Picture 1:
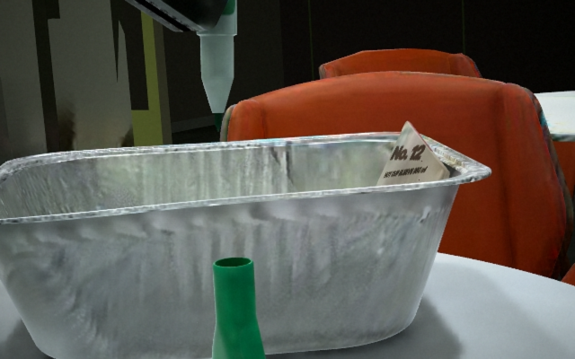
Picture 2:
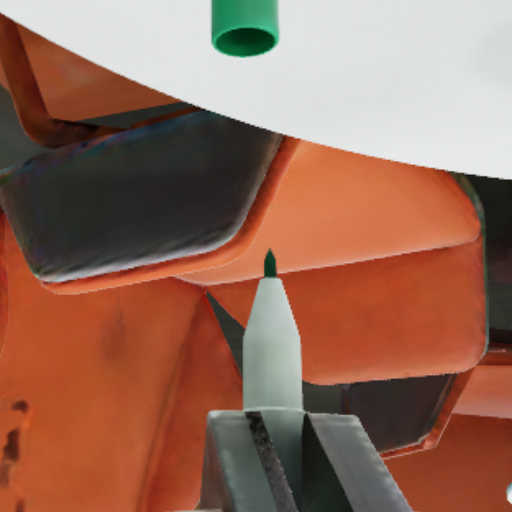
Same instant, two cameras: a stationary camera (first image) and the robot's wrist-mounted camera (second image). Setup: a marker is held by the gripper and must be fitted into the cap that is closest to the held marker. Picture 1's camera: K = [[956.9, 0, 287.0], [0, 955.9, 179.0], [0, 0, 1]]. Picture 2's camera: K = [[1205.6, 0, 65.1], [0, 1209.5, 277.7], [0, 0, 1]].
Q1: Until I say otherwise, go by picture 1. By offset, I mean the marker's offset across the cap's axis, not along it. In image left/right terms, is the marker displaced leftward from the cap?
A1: Yes
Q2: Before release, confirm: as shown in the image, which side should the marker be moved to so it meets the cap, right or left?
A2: Right
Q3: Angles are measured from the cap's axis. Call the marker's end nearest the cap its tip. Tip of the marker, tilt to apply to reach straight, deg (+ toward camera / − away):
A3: -2°
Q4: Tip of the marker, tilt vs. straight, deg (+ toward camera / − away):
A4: 2°
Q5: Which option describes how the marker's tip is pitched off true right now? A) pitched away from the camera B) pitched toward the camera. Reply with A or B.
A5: B
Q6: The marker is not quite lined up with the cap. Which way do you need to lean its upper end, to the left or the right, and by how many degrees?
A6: To the left, 3°
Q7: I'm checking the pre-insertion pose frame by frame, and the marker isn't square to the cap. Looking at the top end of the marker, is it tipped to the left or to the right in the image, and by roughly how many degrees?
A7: To the right, about 3°
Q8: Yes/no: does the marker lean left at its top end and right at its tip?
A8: no
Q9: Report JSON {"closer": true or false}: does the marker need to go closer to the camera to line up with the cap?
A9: {"closer": true}
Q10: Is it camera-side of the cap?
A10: No.
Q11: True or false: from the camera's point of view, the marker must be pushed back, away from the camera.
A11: False
